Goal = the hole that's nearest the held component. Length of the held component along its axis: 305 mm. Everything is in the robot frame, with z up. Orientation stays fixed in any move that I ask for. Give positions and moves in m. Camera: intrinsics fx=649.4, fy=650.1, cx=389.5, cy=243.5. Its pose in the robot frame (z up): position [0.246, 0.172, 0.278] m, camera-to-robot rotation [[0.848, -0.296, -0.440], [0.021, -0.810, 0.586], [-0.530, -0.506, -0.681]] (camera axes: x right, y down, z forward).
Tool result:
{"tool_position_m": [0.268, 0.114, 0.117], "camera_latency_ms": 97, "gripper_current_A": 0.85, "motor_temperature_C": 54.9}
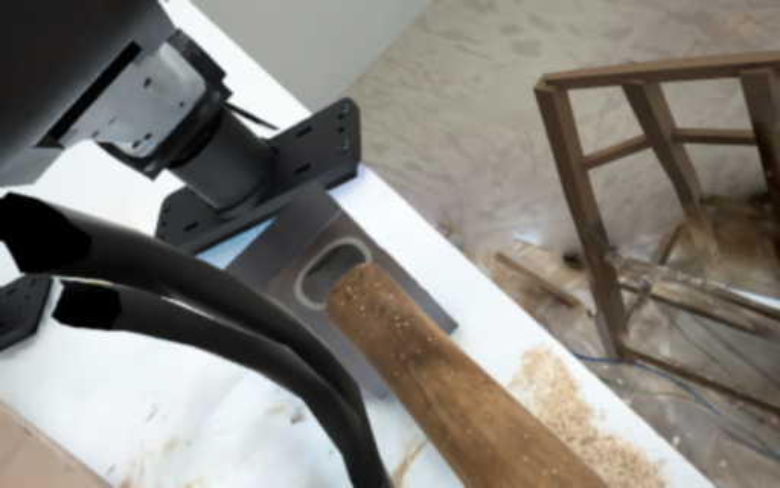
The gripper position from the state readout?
[0.268, 0.114, 0.117]

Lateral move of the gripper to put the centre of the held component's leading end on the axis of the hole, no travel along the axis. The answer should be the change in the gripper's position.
[-0.002, -0.001, -0.002]

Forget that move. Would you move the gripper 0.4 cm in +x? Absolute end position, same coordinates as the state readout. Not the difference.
[0.272, 0.114, 0.117]
